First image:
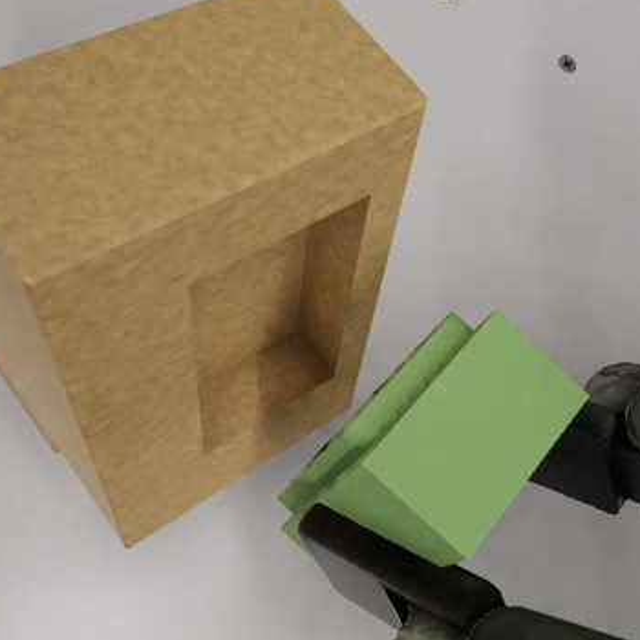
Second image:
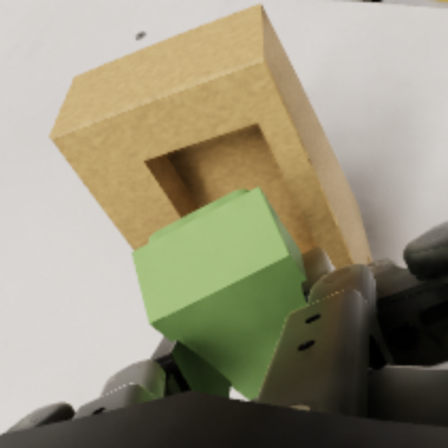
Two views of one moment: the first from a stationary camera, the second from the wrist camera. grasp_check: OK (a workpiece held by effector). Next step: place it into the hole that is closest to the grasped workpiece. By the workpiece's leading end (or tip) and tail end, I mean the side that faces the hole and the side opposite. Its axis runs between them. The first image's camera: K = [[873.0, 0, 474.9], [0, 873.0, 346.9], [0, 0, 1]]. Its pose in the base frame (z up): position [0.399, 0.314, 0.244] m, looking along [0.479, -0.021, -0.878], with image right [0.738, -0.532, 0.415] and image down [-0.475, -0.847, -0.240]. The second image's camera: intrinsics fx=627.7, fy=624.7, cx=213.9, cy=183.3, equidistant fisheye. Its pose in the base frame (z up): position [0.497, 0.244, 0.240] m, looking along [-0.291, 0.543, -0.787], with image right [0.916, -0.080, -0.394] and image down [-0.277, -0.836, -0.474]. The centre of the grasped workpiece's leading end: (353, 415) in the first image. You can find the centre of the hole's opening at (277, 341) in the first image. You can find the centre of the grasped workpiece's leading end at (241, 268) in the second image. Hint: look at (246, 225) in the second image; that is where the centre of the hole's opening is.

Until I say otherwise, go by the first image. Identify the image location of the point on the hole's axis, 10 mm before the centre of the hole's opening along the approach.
(309, 381)
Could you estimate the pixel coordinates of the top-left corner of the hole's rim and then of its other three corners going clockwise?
(187, 285), (370, 194), (334, 376), (204, 455)
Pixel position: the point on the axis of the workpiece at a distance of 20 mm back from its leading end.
(439, 492)
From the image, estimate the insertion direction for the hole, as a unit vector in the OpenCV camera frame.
[-0.63, -0.73, 0.25]
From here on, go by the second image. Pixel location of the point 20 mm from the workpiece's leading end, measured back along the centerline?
(265, 332)
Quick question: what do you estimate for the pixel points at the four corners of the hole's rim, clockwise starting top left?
(143, 161), (257, 122), (332, 278), (237, 302)
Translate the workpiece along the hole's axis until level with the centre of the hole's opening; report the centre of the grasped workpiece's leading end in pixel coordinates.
(242, 212)
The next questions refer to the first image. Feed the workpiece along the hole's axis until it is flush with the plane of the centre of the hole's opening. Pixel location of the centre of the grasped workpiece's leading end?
(282, 325)
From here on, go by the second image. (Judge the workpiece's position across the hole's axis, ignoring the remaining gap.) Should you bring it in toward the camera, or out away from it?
Out away from it
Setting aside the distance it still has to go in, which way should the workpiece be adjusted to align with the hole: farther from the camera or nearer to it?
Farther
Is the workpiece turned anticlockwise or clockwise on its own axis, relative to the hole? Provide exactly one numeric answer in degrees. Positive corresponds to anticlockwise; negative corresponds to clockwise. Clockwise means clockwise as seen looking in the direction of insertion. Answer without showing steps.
1
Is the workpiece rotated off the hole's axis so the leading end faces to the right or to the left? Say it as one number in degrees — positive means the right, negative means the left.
-18
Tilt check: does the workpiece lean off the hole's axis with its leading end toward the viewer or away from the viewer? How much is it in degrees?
toward, 6 deg
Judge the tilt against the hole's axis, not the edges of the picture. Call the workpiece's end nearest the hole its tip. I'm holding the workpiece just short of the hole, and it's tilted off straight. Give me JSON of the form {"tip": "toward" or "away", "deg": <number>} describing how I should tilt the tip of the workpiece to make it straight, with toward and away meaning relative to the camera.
{"tip": "away", "deg": 6}
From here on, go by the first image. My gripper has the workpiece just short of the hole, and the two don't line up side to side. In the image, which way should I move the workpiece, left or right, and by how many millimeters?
Left, 2.5 mm
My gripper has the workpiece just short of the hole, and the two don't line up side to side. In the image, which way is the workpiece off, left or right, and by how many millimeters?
Right, 2.5 mm
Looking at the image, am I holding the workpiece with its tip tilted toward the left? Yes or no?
Yes
